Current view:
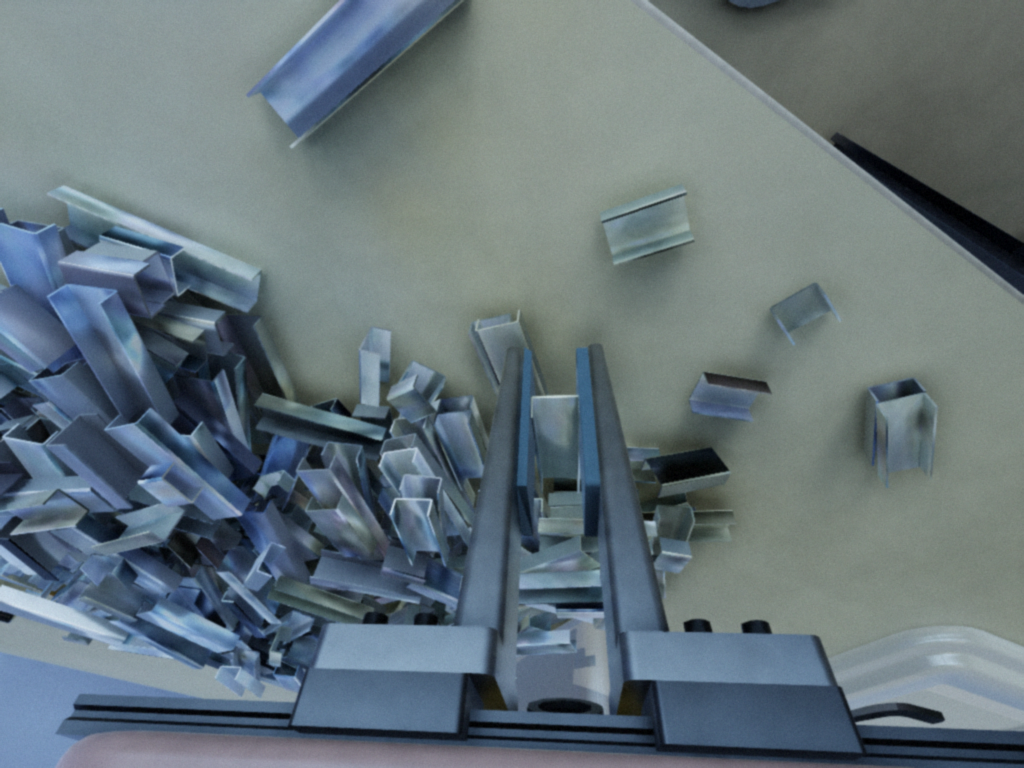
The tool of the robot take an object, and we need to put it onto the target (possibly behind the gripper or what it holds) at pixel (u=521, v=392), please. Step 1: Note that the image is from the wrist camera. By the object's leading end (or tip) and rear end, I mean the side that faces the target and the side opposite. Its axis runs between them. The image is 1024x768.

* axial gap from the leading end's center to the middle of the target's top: 11.0 mm
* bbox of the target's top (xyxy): [473, 321, 561, 448]
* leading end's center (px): (557, 441)
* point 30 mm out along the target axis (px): (514, 471)
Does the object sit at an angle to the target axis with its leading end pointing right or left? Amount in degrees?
2.8° left
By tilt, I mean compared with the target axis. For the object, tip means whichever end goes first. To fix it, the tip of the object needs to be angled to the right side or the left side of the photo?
It needs to be angled to the right side.
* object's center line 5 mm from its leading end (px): (558, 457)
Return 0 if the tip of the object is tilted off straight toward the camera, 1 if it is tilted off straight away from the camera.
0
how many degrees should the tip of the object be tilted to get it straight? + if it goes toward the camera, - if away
-15.2°
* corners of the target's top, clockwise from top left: (473, 331), (518, 321), (561, 443), (524, 448)
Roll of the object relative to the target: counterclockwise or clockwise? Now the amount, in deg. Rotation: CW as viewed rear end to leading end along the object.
12.3° clockwise
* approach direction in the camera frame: [0.08, -0.65, 0.75]
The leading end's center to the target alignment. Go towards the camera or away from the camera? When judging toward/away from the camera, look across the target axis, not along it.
towards
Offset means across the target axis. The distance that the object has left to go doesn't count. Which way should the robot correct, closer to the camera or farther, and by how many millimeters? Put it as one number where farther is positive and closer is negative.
-8.7 mm
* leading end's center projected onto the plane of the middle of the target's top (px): (558, 415)
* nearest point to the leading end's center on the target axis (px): (519, 418)
